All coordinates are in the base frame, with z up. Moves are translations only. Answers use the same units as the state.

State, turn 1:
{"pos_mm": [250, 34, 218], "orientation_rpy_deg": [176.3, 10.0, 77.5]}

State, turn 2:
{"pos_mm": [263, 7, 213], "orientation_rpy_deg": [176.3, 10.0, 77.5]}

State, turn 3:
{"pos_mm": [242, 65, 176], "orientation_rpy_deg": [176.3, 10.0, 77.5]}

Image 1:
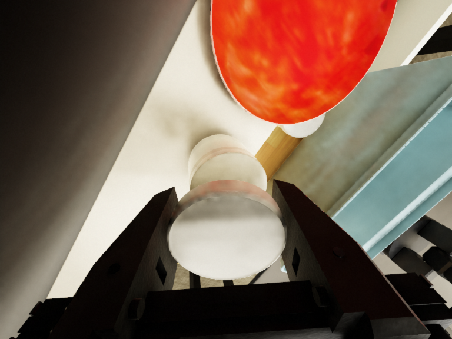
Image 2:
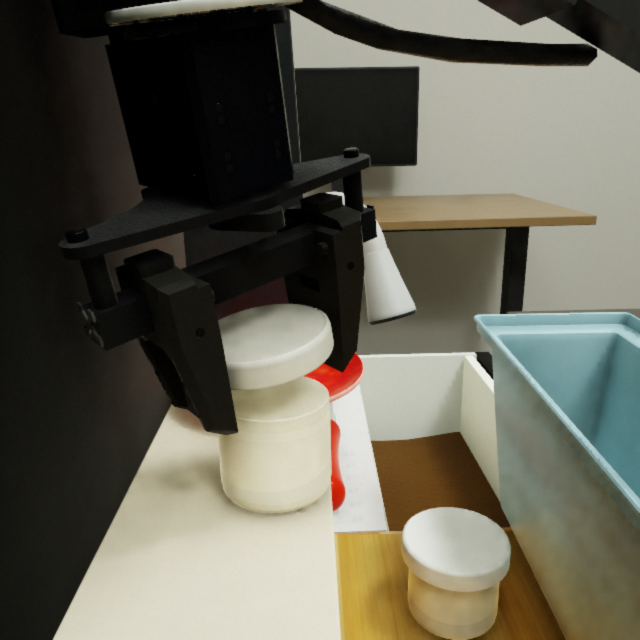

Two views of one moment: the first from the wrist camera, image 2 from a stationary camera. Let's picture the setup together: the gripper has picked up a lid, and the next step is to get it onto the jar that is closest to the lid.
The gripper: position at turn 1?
[250, 34, 218]
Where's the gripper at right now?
[242, 65, 176]
